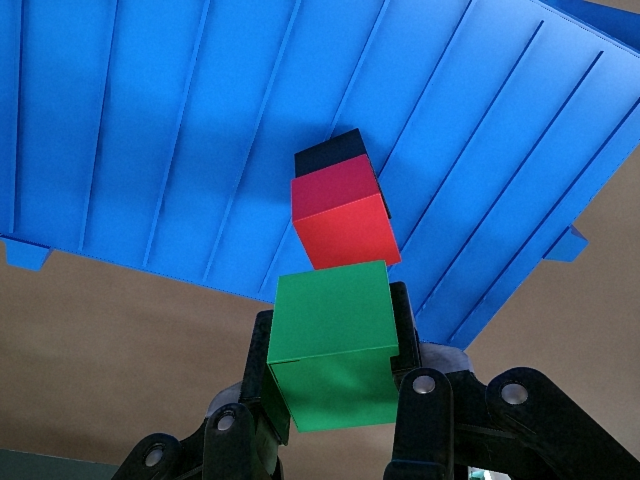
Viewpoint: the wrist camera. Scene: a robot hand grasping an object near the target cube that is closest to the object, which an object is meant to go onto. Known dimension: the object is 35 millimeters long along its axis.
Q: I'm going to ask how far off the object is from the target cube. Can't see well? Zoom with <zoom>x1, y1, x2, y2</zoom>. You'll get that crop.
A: <zoom>150, 90, 520, 460</zoom>
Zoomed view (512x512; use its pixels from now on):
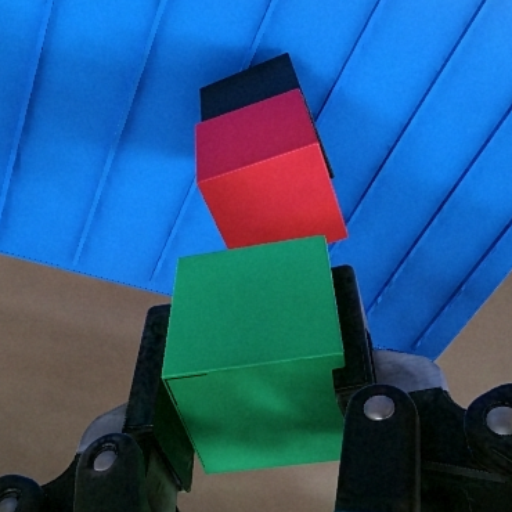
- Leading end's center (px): (264, 297)
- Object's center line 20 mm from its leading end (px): (265, 361)
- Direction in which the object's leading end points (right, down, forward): [0.02, -0.60, 0.80]
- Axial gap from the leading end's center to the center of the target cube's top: 30.7 mm
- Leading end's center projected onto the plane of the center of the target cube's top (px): (253, 224)
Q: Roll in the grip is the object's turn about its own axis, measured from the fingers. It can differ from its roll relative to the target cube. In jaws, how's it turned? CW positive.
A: +7°
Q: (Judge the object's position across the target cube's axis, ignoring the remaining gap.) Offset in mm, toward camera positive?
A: -3.2 mm
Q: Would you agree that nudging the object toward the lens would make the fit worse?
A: No
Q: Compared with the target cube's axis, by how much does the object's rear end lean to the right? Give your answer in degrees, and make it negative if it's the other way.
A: -5
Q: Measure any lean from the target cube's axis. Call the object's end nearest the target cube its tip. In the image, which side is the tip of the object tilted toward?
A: Right
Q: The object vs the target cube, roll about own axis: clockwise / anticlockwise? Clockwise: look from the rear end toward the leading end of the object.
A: Clockwise
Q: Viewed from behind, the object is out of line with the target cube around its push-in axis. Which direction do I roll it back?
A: Counterclockwise
